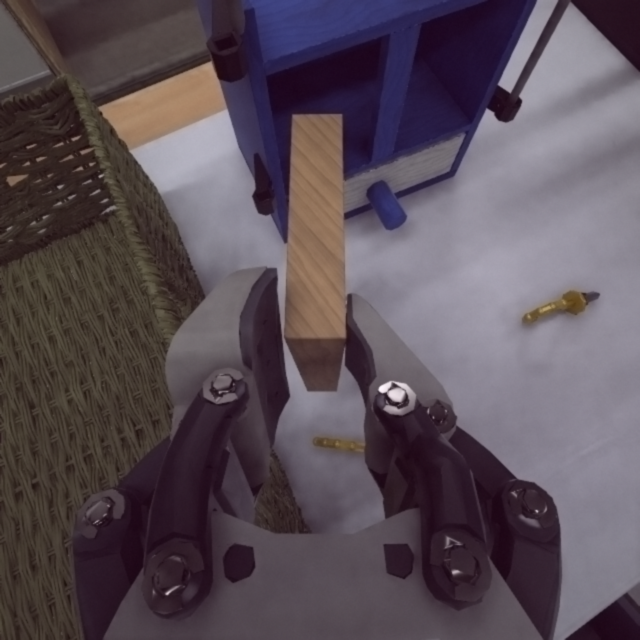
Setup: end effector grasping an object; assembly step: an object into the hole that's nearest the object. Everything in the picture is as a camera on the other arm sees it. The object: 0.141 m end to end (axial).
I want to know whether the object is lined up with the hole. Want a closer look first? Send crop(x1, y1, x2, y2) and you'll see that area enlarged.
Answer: crop(180, 0, 290, 110)
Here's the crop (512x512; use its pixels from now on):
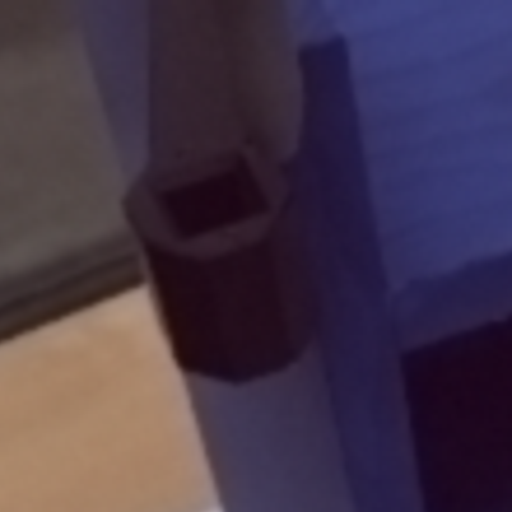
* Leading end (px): (277, 153)
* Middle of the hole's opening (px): (208, 194)
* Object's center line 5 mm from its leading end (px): (265, 84)
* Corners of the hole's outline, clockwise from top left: (152, 179), (236, 153), (264, 209), (180, 236)
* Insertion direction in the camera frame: [0.02, 0.32, 0.95]
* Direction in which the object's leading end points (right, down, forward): [0.02, 0.44, 0.90]
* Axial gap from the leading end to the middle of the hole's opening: 2 mm
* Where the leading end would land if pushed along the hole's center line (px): (283, 183)
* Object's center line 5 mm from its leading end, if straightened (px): (264, 89)
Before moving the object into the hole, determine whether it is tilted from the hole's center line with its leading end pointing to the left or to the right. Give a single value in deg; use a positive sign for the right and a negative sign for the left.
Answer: -2
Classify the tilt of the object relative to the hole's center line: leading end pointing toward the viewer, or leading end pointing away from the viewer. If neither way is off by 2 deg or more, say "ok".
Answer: Toward
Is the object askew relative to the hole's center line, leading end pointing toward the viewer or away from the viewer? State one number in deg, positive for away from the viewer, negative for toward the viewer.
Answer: -7
